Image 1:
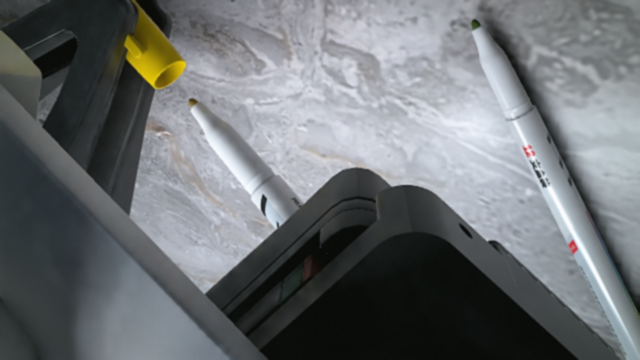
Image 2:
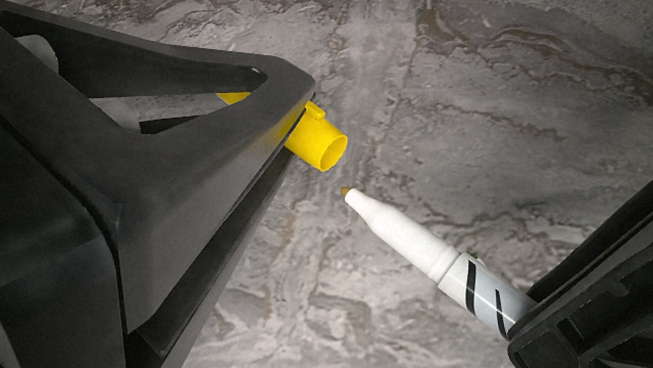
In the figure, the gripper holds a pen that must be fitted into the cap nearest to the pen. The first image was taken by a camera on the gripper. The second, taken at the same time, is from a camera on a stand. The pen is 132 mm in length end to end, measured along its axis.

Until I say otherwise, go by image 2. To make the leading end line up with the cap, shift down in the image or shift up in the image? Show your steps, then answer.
Leading end at (341, 188), cap at (333, 153)
Gap along the axis ≈ 6.4 mm
Pushed straight in, it lands at (322, 173)
Its miss has a component of 23.0 px down in the image
Scale that way ≈ 3.95 px/mm
Offset = 23.0 / 3.95 = 5.8 mm
Final answer: Up
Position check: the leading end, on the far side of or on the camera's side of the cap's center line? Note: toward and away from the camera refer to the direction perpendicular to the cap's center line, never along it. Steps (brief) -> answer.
Image 2: leading end at (341, 188), cap at (333, 153)
Image 1: leading end at (189, 99), cap at (170, 74)
Let g be the gap along the axis, d the offset away from image 2's camera, and s the offset downward in image 2
s ≈ 5.8 mm
In image 2 it looks 6.6 mm out along the axis: 0.92 g + 0.39 d - 0.01 s = 6.6
In image 1 it looks -0.3 mm across the axis (right is positive): 0.94 d - 0.35 s = -0.3
Solving: g = 6.5 mm, d = 1.8 mm
Final answer: Far side
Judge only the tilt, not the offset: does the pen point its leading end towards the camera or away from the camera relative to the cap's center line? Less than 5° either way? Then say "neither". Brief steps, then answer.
If it were straight, the pen would be seen about 70° from end-on
It's seen about 70° from end-on
Its tail end leans 70 - 70 = 0°
Final answer: neither
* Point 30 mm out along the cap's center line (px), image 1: (242, 157)
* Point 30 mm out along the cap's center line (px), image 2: (432, 225)
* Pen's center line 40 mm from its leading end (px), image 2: (480, 291)
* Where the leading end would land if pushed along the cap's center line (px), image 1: (175, 82)
